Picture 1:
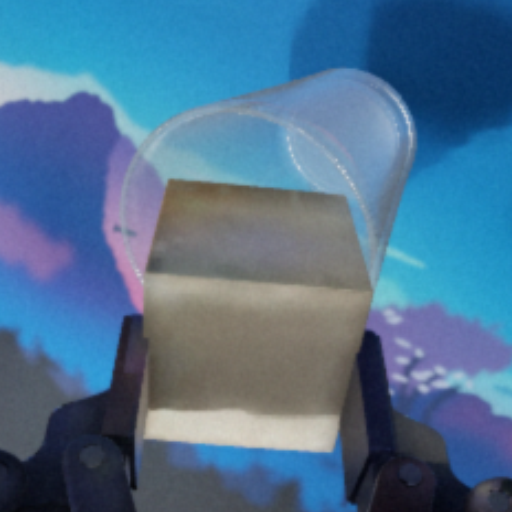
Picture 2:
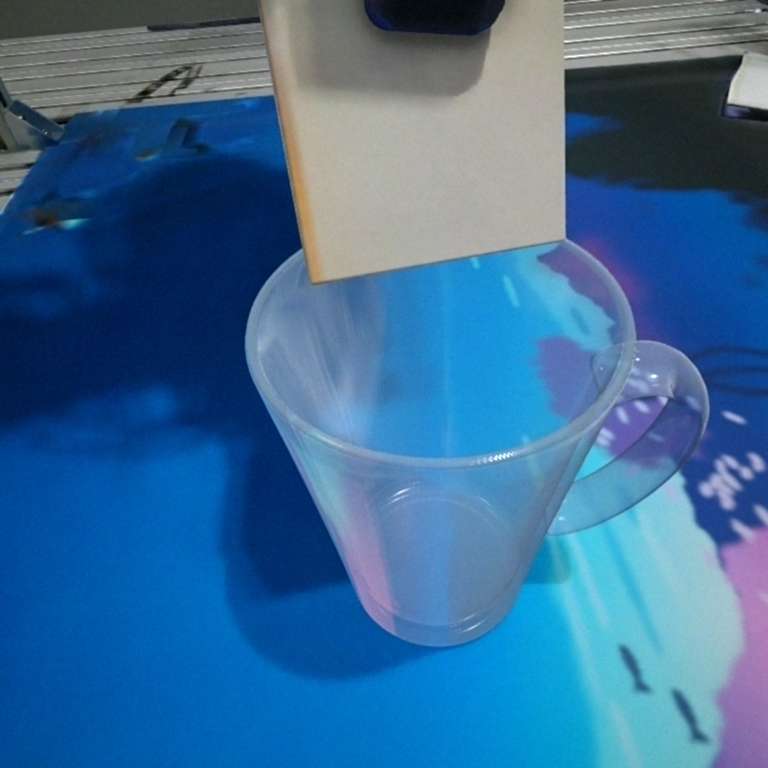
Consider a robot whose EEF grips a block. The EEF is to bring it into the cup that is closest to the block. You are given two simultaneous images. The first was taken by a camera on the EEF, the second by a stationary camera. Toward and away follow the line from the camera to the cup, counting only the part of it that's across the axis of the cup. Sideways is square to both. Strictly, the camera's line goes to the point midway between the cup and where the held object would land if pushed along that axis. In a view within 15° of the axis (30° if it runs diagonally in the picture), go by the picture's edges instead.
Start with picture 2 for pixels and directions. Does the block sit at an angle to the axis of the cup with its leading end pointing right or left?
right
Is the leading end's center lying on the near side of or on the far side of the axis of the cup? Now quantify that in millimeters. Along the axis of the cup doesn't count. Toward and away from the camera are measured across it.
far side, 8.0 mm
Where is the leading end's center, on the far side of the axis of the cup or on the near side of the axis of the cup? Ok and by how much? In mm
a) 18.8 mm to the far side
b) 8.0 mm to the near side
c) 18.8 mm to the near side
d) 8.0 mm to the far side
d
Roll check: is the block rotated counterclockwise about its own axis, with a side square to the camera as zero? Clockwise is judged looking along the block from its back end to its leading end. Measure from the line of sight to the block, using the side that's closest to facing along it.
yes
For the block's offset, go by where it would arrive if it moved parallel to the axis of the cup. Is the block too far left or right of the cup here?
left
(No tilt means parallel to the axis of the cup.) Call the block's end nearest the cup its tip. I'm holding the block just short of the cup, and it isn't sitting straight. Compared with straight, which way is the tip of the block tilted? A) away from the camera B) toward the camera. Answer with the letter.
B
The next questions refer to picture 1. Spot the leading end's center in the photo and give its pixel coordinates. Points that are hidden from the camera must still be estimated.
x=248, y=263
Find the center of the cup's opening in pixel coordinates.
x=238, y=244
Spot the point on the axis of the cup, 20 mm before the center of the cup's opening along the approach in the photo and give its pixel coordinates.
x=210, y=272
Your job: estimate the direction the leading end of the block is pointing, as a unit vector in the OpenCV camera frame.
[0.01, -0.53, 0.85]
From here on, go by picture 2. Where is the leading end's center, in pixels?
x=414, y=243
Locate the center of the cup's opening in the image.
x=435, y=308
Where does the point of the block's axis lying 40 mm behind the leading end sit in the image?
x=391, y=46
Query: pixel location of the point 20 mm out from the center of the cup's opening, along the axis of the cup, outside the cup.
x=435, y=235
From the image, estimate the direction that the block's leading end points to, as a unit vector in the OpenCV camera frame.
[0.14, 0.91, 0.40]
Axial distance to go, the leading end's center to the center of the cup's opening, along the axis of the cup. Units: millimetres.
13.0 mm
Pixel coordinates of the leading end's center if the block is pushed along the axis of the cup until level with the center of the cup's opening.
x=415, y=288
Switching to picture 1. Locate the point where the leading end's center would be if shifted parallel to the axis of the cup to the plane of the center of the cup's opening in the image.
x=265, y=245
